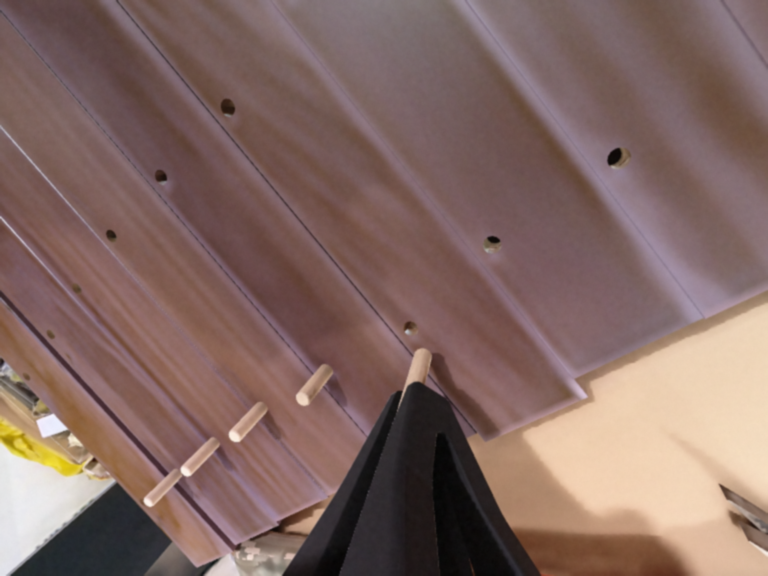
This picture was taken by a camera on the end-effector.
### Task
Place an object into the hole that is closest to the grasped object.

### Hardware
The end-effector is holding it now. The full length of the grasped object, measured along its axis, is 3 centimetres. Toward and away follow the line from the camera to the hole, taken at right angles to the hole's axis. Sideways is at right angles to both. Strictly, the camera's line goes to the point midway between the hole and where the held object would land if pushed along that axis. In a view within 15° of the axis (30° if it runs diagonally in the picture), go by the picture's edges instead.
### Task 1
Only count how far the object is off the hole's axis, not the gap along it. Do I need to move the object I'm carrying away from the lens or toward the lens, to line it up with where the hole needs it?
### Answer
I need to move it toward the lens.
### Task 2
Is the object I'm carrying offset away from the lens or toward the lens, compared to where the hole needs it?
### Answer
It's offset away from the lens.
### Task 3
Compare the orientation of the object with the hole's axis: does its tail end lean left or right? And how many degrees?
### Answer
6 degrees right
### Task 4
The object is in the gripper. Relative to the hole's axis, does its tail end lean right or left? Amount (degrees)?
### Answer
6 degrees right
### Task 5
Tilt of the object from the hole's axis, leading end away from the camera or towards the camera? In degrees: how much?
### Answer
7 degrees towards
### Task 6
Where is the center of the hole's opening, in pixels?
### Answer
x=410, y=328
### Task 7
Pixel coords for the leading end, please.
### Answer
x=423, y=354
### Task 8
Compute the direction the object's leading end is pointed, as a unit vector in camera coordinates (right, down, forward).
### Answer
[0.25, -0.49, 0.83]
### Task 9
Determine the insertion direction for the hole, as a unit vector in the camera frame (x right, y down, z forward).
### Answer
[0.31, -0.35, 0.88]
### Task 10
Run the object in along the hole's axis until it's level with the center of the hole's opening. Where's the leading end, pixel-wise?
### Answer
x=428, y=342
